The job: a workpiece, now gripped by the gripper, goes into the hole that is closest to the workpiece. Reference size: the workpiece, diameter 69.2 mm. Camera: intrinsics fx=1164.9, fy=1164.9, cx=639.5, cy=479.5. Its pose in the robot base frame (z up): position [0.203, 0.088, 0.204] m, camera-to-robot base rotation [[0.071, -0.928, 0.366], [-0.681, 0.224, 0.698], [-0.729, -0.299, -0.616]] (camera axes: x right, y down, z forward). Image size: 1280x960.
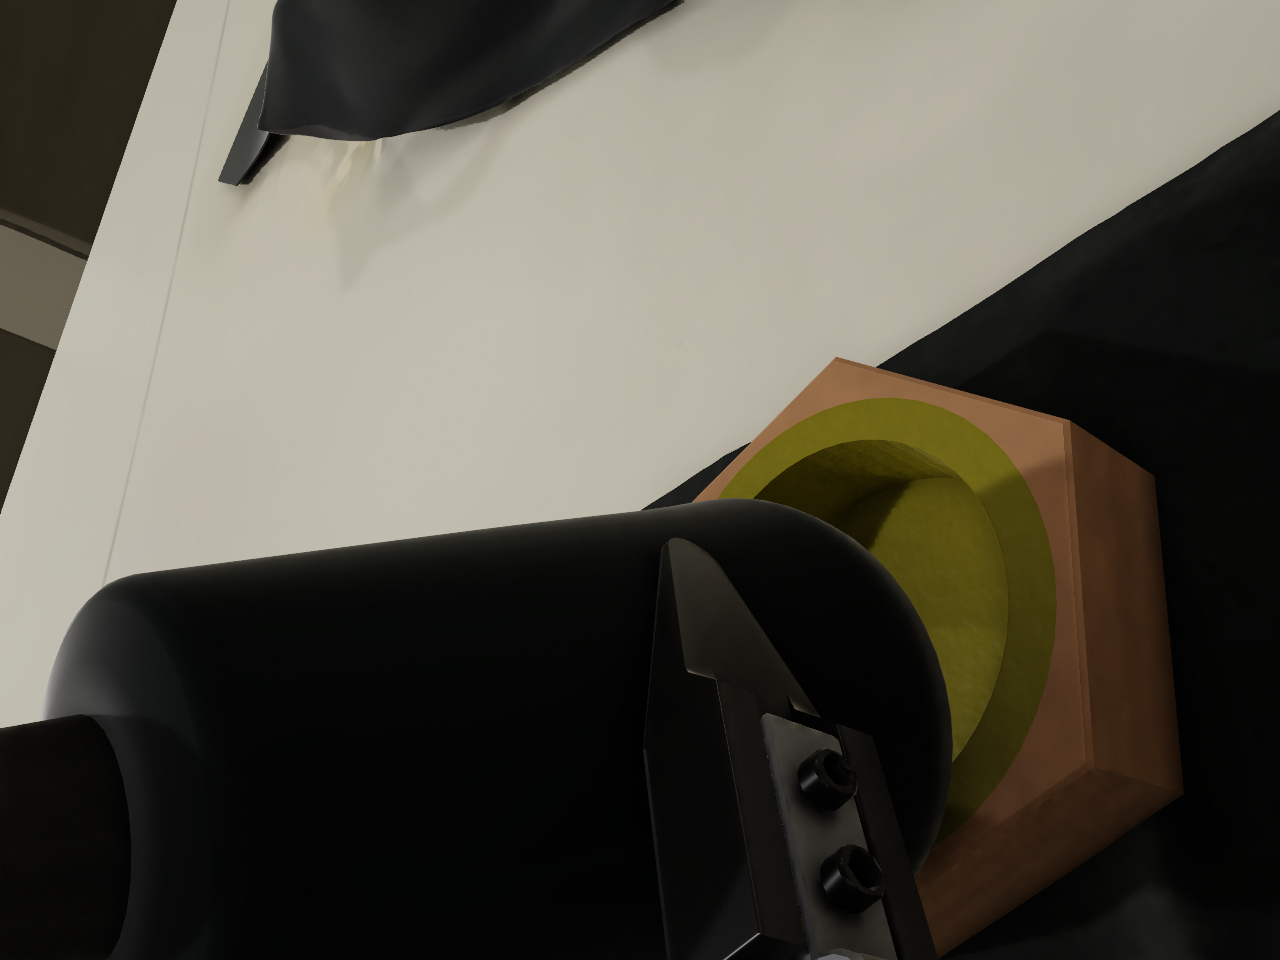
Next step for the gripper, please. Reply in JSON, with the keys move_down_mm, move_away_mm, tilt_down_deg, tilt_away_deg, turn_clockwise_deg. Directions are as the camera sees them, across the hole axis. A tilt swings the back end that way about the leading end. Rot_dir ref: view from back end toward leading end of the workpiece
{"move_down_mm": -17.3, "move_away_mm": 12.3, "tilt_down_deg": -15, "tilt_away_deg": 6, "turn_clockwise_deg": 0}
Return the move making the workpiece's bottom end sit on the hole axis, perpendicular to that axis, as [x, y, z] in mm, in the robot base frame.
[20.4, 5.8, 0.0]
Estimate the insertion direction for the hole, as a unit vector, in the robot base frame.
[0.00, 0.00, -1.00]
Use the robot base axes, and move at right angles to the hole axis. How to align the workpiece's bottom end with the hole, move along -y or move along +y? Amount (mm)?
6 mm +y
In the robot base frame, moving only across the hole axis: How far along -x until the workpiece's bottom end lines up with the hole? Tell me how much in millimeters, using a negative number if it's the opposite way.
-20
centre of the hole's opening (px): (831, 625)
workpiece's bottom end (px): (776, 716)
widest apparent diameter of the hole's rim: 397 px
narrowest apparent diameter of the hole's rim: 306 px
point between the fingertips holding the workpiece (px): (556, 677)
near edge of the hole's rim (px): (999, 670)
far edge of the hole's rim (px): (701, 591)
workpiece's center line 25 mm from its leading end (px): (666, 735)
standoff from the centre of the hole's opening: 21 mm
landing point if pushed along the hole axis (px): (856, 737)
